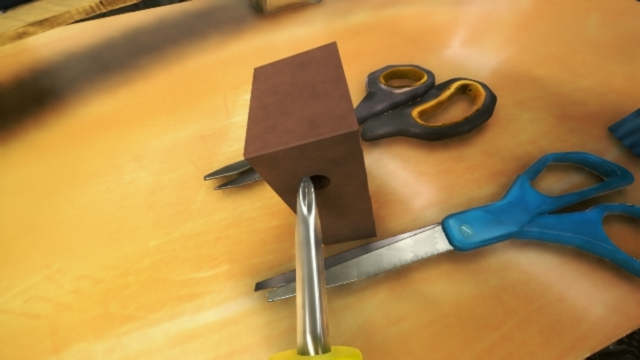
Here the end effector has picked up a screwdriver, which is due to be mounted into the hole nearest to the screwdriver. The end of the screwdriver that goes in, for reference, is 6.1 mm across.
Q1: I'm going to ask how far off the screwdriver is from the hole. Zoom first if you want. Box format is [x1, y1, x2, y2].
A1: [230, 110, 410, 290]
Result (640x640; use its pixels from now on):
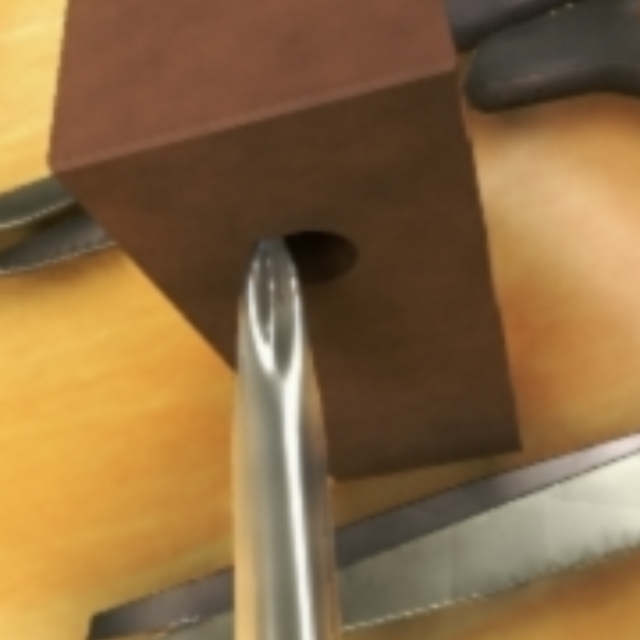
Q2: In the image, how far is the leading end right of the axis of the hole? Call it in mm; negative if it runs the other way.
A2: -3
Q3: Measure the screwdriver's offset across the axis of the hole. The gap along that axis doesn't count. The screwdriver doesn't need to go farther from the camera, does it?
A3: Yes, it does.
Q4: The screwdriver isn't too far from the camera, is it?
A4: No, it isn't.
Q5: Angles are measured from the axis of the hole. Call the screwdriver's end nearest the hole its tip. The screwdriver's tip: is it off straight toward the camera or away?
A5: Toward, by 3°.
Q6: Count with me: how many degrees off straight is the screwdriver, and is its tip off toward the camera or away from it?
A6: 3 degrees, toward the camera.
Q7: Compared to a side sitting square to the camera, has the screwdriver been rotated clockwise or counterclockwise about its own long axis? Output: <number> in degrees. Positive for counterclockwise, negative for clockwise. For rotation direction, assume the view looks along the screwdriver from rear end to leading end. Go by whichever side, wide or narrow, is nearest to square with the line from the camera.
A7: 2
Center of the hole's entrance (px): (308, 259)
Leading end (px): (269, 245)
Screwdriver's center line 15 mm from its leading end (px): (278, 445)
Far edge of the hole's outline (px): (309, 285)
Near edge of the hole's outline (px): (307, 231)
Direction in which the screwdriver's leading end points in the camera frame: [-0.07, -0.87, 0.49]
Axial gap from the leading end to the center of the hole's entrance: 1 mm
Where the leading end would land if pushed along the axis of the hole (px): (269, 235)
